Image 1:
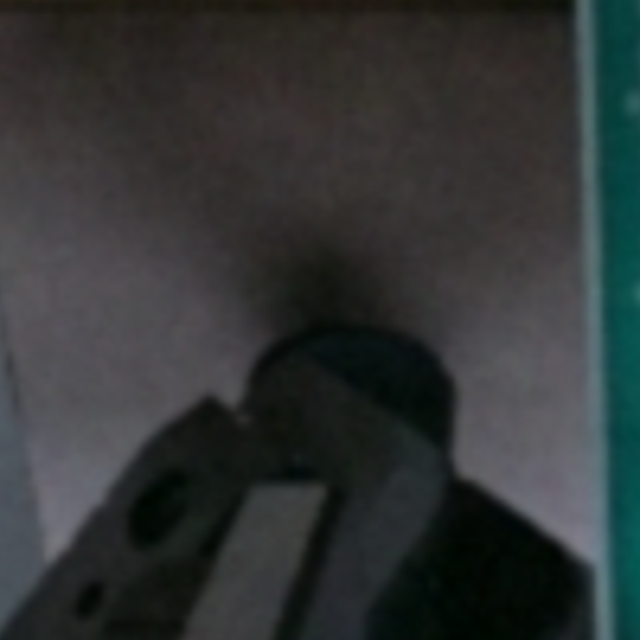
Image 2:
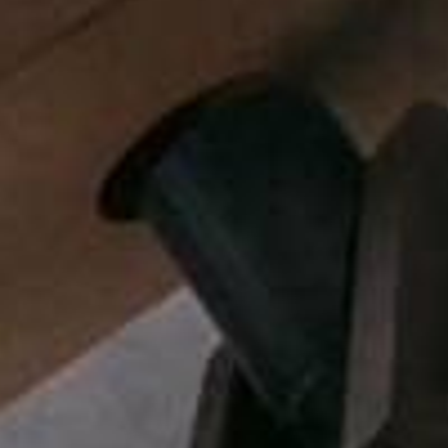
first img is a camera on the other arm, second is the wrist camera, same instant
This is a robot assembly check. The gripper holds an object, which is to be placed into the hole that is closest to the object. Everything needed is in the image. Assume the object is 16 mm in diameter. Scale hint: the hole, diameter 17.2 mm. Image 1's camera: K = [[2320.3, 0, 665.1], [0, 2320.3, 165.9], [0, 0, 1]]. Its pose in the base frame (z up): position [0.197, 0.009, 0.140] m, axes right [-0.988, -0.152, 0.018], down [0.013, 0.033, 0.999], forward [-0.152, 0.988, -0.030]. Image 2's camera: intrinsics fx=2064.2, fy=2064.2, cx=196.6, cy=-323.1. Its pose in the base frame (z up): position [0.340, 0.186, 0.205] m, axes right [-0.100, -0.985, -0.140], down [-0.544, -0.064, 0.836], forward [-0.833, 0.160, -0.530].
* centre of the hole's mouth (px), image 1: (347, 388)
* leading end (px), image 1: (363, 389)
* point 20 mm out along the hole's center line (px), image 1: (348, 590)
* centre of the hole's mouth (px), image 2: (196, 147)
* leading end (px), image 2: (232, 155)
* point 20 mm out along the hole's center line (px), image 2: (350, 373)
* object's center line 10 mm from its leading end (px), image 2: (304, 261)
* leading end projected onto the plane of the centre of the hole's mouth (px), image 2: (220, 138)
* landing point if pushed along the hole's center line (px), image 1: (363, 373)

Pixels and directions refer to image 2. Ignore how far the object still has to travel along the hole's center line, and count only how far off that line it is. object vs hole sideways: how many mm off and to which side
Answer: 1.8 mm, right

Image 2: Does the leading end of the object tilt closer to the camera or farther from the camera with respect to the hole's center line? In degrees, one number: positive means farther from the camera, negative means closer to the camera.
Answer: 6

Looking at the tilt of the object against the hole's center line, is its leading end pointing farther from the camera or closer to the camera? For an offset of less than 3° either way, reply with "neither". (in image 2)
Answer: farther
